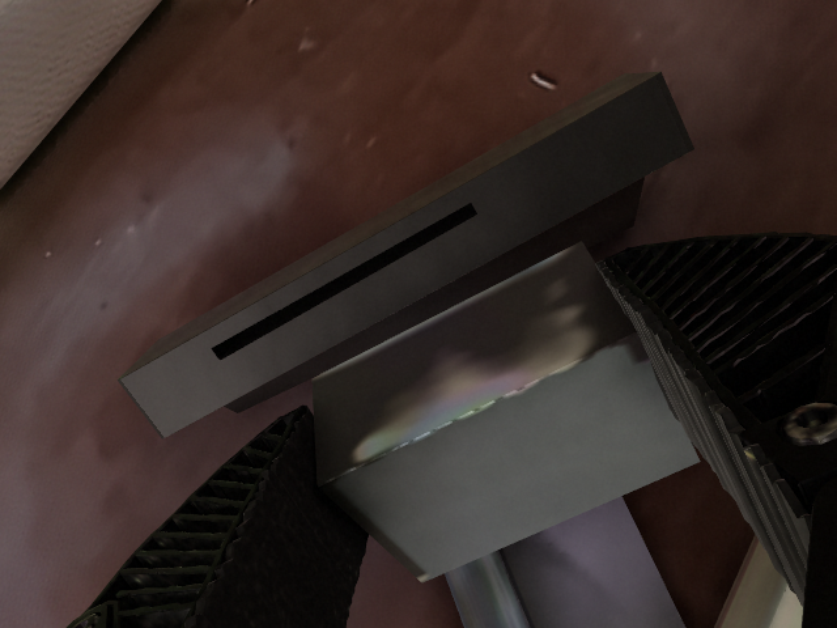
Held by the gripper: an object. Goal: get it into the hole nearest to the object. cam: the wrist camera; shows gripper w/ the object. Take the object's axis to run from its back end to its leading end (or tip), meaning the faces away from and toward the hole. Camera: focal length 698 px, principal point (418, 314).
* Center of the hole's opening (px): (341, 284)
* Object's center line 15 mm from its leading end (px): (456, 369)
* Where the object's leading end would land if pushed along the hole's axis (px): (442, 308)
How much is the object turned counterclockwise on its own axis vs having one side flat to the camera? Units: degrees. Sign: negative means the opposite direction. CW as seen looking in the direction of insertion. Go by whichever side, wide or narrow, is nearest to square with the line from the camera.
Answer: 16
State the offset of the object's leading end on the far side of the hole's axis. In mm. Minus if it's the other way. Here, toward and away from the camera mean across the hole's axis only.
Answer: 3
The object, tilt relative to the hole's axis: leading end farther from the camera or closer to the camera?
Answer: Closer
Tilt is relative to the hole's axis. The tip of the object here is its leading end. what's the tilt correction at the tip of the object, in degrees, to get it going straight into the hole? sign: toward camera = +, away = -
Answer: -19°
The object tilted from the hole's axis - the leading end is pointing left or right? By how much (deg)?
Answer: 9° left
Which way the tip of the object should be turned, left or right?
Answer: It should be turned to the right.
